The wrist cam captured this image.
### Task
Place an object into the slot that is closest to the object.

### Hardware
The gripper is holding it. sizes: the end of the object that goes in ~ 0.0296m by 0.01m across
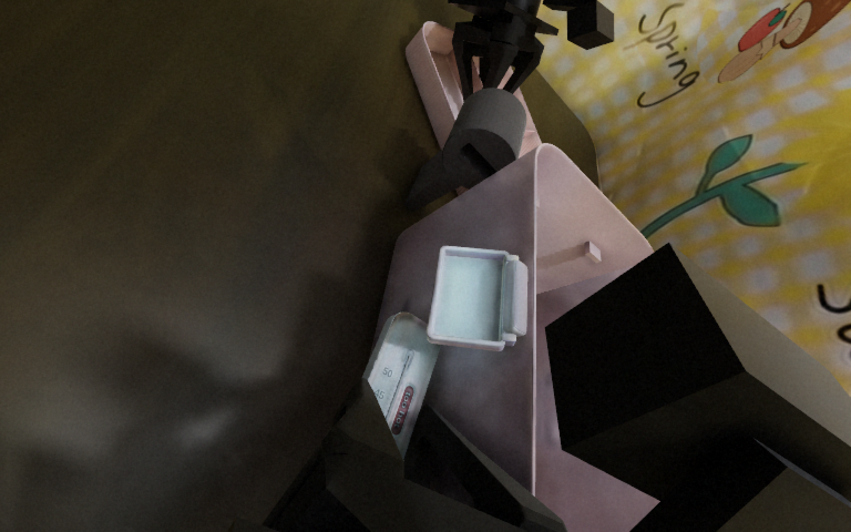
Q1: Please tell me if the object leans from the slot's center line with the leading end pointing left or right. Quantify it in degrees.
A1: 1° right
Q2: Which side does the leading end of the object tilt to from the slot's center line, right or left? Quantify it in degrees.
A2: 1° right
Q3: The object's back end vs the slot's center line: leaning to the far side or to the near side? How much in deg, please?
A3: 4° to the far side
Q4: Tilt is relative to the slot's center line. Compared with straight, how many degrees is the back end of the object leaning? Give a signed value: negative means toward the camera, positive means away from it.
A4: +4°
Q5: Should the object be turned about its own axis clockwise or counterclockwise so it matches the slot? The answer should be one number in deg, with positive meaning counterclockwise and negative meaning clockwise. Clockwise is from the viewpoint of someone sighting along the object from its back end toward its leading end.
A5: -5
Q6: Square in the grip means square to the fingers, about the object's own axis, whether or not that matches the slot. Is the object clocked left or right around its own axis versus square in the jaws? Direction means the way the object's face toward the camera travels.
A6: Right
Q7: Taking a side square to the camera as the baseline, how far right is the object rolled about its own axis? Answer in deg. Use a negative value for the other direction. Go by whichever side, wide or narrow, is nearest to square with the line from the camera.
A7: +26
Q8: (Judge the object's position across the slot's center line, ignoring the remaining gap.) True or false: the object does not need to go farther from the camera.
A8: True
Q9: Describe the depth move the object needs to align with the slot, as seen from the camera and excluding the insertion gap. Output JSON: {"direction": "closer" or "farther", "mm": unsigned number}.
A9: {"direction": "closer", "mm": 4.9}
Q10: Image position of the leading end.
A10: (417, 321)
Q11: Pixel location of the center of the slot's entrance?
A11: (478, 162)
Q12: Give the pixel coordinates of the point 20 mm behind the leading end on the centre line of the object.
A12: (404, 358)
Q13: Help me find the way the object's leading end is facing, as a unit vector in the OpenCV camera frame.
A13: [0.31, -0.78, 0.54]
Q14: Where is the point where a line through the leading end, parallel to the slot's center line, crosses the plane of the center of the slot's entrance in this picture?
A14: (472, 166)
